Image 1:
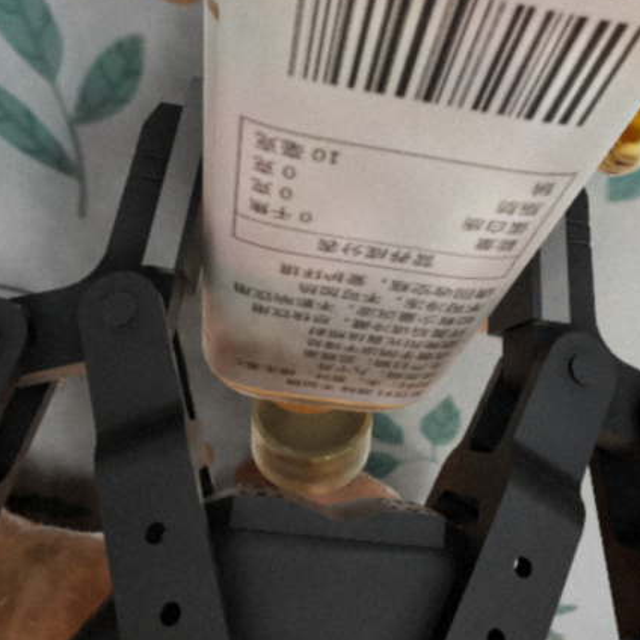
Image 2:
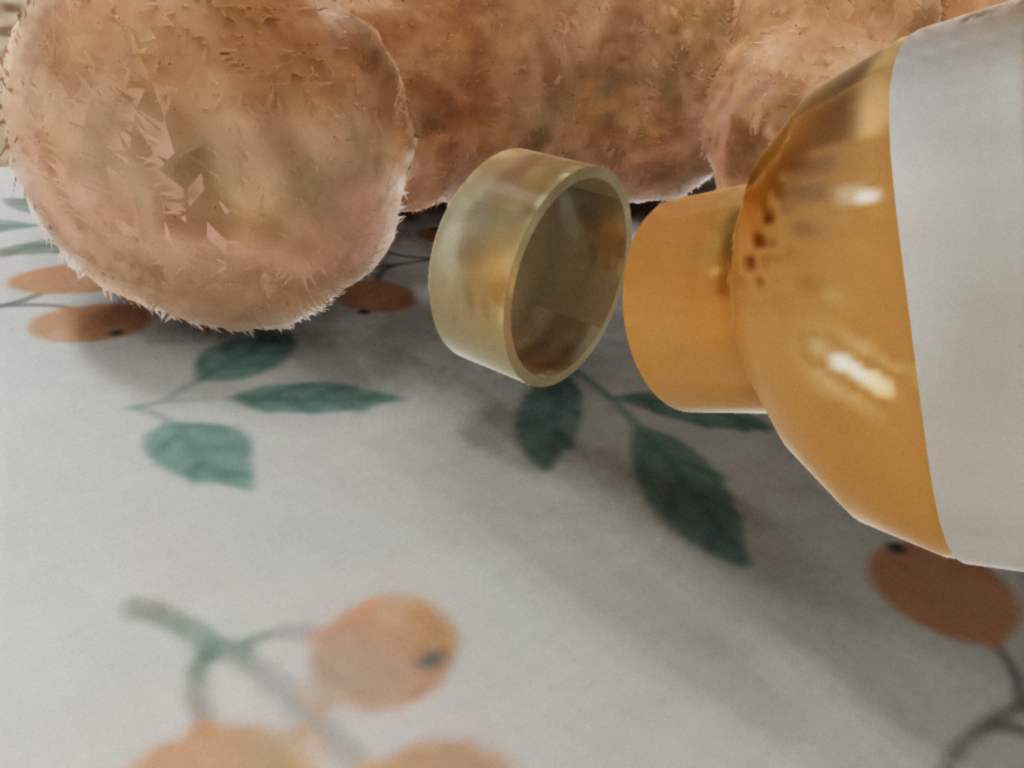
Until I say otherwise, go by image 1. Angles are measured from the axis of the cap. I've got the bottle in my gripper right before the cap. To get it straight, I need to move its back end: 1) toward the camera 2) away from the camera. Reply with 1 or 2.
2
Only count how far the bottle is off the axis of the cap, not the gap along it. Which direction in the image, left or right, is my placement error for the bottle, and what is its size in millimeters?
Left, 2.2 mm
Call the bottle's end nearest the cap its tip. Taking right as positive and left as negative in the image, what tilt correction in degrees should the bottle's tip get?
6°
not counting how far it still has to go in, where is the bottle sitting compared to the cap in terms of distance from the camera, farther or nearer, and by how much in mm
nearer, 1.2 mm
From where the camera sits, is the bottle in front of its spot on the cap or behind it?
in front
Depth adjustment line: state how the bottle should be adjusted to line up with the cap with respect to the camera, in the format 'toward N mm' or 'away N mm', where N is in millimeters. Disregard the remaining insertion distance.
away 1.2 mm
